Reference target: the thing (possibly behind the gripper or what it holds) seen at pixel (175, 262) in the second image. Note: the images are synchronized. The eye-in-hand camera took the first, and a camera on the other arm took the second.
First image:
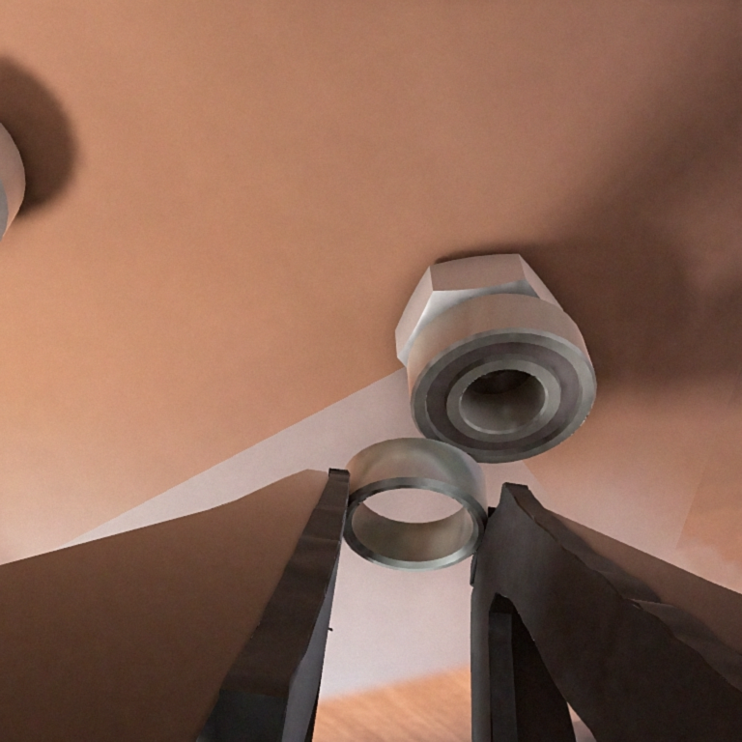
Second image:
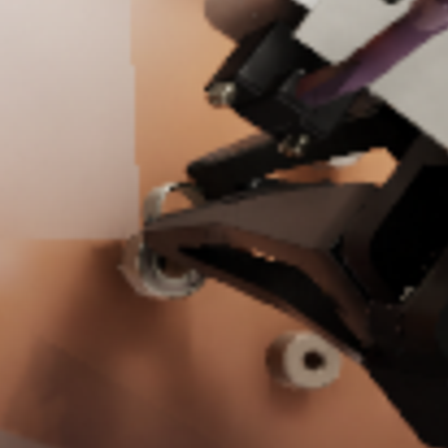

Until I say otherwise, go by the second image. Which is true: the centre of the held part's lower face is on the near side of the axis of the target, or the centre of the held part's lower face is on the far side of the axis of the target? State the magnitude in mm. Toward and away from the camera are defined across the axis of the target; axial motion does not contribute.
2.2 mm to the near side

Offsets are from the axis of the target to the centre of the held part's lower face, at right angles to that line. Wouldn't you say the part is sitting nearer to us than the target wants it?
Yes

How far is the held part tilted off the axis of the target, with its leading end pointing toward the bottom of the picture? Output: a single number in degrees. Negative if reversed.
4

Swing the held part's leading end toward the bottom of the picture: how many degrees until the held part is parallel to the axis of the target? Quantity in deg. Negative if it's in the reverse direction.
-4

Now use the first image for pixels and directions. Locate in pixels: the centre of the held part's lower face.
(413, 483)

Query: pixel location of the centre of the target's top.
(503, 403)

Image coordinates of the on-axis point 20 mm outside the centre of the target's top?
(530, 545)

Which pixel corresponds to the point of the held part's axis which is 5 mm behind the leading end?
(412, 516)

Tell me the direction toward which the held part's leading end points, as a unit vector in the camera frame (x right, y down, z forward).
[0.07, -0.67, 0.74]

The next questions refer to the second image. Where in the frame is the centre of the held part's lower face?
(170, 214)

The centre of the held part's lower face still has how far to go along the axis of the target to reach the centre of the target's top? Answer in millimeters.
3.0 mm

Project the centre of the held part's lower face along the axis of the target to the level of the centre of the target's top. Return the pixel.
(163, 214)

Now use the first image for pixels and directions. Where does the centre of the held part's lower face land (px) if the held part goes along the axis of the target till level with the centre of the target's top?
(412, 465)

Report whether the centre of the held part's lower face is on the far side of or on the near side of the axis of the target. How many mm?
8.7 mm to the far side

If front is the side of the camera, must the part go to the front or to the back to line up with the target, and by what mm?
To the front, 8.7 mm.
